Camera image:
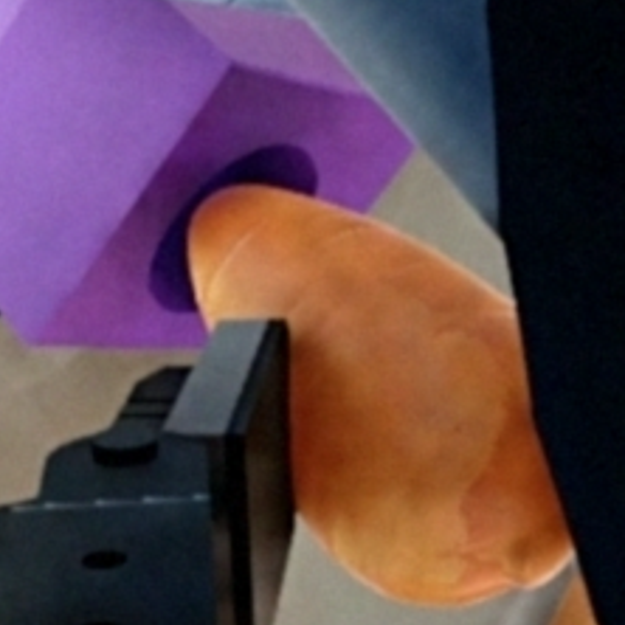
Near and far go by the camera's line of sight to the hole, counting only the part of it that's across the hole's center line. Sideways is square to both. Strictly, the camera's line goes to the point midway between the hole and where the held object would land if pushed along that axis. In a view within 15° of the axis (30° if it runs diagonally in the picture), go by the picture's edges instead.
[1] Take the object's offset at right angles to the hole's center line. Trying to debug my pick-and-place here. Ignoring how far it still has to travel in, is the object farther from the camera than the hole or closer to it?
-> Closer

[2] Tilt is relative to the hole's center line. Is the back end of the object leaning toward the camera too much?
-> Yes

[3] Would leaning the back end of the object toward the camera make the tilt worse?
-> Yes

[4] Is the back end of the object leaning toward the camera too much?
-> Yes
